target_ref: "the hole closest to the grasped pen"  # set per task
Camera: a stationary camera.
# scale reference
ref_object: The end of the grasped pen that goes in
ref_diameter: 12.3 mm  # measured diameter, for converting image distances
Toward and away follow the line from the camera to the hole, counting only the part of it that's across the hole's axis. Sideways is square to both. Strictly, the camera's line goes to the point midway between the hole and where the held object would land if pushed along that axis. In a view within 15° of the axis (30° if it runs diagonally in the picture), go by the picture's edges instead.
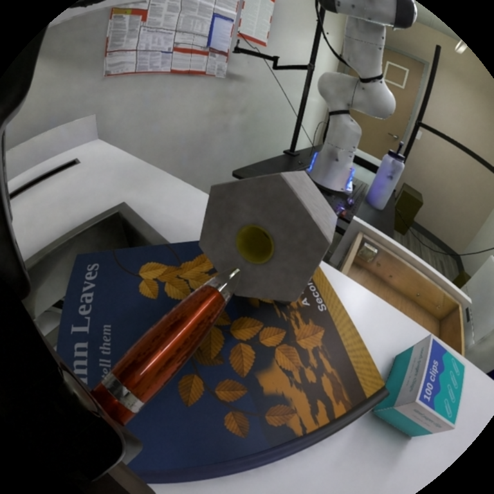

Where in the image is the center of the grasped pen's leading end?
(236, 271)
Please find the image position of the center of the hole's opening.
(254, 244)
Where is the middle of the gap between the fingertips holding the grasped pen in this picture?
(91, 438)
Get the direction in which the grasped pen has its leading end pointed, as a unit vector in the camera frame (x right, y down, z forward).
[0.47, -0.47, 0.74]
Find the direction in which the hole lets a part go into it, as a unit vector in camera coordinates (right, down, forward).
[0.45, -0.36, 0.82]
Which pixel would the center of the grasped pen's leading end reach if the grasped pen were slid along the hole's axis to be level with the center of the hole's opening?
(252, 256)
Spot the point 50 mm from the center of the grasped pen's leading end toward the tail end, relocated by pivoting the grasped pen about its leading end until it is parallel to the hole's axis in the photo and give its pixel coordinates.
(126, 368)
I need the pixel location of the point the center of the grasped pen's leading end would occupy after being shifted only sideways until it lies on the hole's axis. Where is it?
(237, 258)
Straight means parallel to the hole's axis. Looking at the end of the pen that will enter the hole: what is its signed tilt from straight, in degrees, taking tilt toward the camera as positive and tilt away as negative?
7°
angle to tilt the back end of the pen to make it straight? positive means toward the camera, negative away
+7°
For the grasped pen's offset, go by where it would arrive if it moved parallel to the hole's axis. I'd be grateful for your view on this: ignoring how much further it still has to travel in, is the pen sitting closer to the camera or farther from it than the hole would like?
farther
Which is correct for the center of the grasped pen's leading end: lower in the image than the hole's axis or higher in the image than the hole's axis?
lower
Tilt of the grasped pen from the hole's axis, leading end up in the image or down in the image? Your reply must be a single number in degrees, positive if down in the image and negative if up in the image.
-4
